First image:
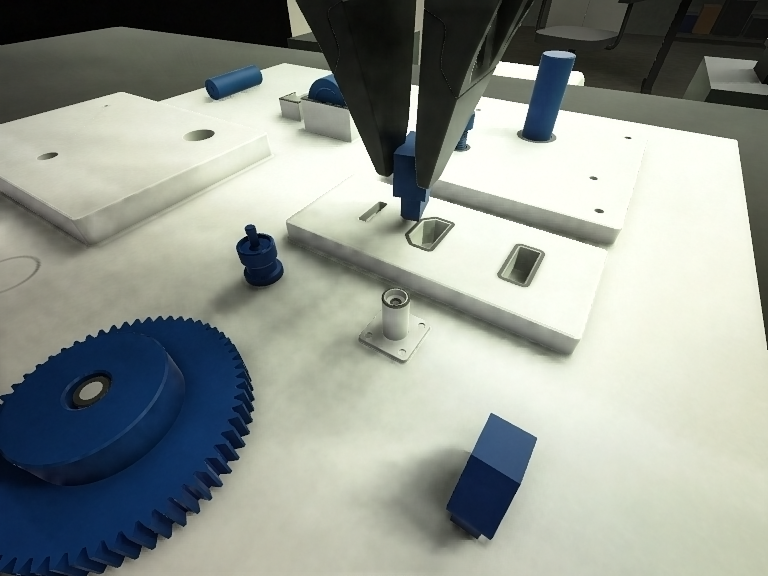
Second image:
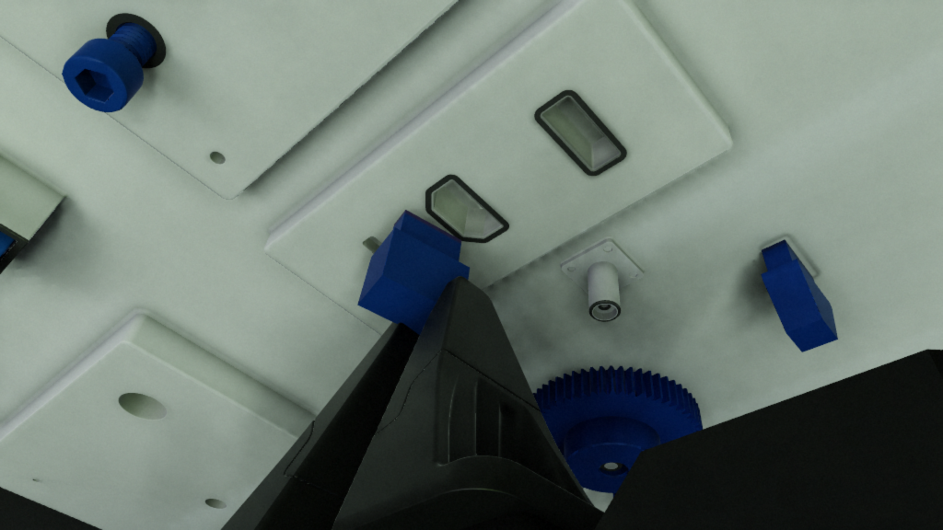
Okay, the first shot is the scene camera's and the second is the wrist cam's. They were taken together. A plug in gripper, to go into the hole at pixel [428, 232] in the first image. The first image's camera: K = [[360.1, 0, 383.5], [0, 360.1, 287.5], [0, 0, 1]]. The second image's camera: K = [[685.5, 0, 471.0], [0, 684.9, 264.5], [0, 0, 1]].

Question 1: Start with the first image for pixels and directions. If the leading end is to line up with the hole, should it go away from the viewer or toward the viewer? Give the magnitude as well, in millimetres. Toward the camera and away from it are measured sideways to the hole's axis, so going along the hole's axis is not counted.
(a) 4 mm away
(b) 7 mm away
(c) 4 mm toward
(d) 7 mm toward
d
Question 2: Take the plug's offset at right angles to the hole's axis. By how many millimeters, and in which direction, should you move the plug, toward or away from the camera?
7 mm toward the camera
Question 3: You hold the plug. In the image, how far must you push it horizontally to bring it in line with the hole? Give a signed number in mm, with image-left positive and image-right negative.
-6 mm
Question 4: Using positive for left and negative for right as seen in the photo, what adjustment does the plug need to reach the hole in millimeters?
-6 mm
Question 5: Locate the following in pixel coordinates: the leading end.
(414, 209)
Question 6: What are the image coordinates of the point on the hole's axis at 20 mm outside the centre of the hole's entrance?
(432, 185)
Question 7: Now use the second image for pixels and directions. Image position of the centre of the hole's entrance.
(464, 213)
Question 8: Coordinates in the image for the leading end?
(426, 234)
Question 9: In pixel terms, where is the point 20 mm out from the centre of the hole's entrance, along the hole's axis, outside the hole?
(455, 268)
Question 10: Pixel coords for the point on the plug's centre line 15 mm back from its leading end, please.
(417, 276)
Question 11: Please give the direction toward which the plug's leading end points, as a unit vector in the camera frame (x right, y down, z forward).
[0.09, -0.69, 0.72]
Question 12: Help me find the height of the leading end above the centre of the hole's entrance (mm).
6
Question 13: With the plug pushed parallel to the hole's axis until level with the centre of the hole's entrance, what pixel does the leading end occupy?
(429, 220)
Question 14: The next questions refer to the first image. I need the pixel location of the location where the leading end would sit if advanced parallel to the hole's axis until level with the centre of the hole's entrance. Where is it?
(413, 220)
